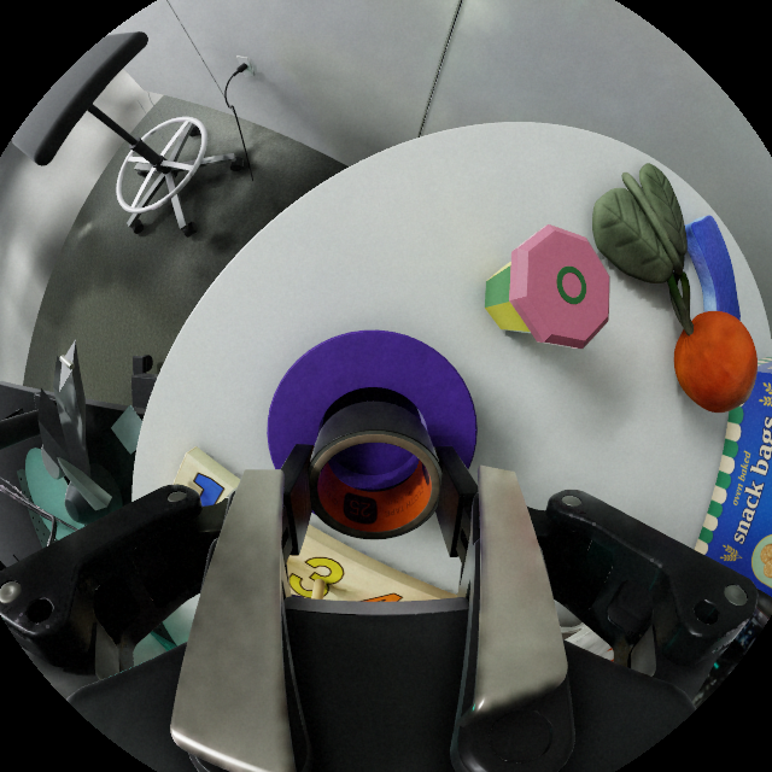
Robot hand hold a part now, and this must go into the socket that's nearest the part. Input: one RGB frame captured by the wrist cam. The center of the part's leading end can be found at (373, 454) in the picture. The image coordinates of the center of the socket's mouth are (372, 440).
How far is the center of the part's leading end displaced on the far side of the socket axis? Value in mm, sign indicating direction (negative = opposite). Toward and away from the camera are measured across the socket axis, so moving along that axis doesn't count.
2

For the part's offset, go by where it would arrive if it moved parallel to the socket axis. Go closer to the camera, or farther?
Closer.

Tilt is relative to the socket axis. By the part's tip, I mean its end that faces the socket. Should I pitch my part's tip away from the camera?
Yes.

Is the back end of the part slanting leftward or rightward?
It slants leftward.

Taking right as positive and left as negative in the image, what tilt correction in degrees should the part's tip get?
-1.8°

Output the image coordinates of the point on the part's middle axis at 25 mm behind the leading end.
(373, 491)

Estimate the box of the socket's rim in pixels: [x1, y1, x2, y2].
[317, 387, 427, 489]

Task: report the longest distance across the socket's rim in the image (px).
110 px

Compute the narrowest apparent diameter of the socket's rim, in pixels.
101 px

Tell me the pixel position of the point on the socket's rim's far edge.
(375, 490)

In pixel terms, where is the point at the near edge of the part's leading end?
(369, 399)

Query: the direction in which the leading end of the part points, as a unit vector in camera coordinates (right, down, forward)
[-0.04, -0.29, 0.96]

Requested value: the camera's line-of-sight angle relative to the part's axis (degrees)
29.4°

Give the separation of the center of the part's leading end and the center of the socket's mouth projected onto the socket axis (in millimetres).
10 mm

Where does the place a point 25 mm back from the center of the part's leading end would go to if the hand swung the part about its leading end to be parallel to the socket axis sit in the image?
(375, 481)

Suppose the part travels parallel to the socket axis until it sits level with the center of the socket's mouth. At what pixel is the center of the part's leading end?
(372, 446)
